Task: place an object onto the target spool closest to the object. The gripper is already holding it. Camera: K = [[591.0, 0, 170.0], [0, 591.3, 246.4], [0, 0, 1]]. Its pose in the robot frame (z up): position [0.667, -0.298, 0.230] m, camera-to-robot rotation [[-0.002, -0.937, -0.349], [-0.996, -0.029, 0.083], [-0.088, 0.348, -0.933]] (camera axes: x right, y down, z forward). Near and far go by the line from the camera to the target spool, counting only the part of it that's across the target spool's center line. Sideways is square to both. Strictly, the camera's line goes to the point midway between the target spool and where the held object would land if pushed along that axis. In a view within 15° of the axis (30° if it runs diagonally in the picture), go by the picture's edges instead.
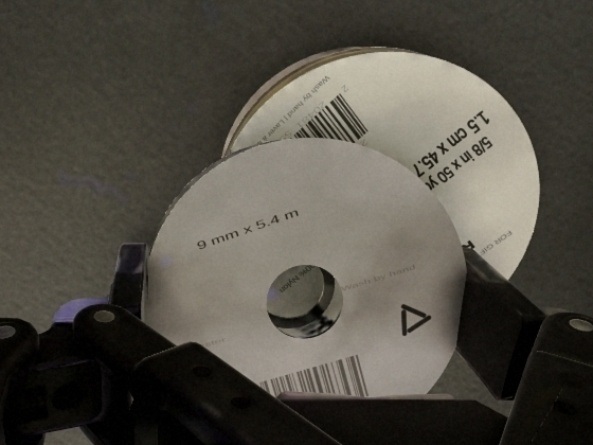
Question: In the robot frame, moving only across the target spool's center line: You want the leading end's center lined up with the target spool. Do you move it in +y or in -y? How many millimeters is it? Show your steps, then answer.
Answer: Move right ≈ 30.3 mm, along [0.47, -0.88, 0.00]
Move away from the camera ≈ 1.6 mm, along [-0.88, -0.47, 0.00]
y: 30.3 × -0.88 + 1.6 × -0.47 = -27.4 mm
Answer: -y, 27.4 mm

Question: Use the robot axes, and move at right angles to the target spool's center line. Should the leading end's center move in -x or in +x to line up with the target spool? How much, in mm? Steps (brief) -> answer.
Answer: Move right ≈ 30.3 mm, along [0.47, -0.88, 0.00]
Move away from the camera ≈ 1.6 mm, along [-0.88, -0.47, 0.00]
x: 30.3 × 0.47 + 1.6 × -0.88 = 12.8 mm
Answer: +x, 12.8 mm

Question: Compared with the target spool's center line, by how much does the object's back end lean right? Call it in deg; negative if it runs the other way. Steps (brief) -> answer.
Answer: Leading end at [289, 284]
10 mm back along its center line: [296, 294]
If it were straight, that would be at [292, 299]
The difference has a component of 5.6 px right
At about 3.72 px/mm, that's 5.6 / 3.72 = 1.5 mm
Its back end leans asin(1.5 / 10) = 9° that way, so its leading end points left
Answer: 9

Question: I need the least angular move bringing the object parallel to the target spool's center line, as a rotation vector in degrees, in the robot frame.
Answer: [-5, -9, 0]

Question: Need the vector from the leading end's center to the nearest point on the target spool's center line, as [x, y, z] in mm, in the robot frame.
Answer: [13.0, -27.4, 0.0]

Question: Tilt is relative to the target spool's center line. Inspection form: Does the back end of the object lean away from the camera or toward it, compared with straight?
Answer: The back end leans 6° toward the camera.

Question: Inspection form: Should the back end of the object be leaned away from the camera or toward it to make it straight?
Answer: The back end should be leaned 6° away from the camera.
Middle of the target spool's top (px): [372, 217]
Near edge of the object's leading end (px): [223, 157]
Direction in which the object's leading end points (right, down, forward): [0.00, -0.19, 0.98]
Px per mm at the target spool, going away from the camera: 3.0
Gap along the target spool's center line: 25.4 mm
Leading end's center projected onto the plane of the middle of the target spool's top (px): [281, 253]
